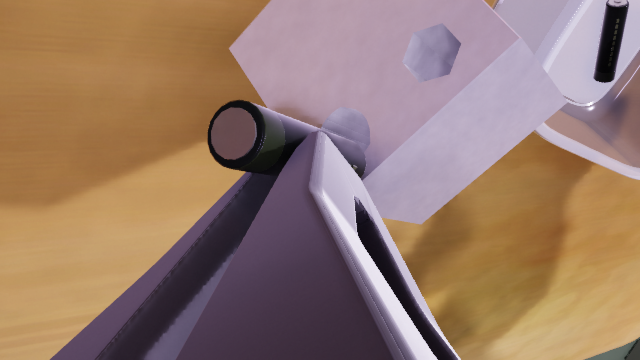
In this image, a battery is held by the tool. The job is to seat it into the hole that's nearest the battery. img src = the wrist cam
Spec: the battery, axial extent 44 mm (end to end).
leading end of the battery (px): (346, 164)
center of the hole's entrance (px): (344, 136)
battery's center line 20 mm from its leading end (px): (305, 153)
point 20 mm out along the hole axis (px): (291, 115)
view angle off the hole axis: 32°
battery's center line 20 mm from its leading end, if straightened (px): (293, 147)
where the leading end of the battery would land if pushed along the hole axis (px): (350, 165)
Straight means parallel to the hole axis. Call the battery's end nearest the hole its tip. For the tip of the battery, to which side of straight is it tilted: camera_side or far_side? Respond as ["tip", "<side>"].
["tip", "far_side"]
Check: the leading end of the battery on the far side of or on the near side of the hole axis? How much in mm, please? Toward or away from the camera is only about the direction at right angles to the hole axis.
near side, 4 mm
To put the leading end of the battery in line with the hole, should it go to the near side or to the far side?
far side
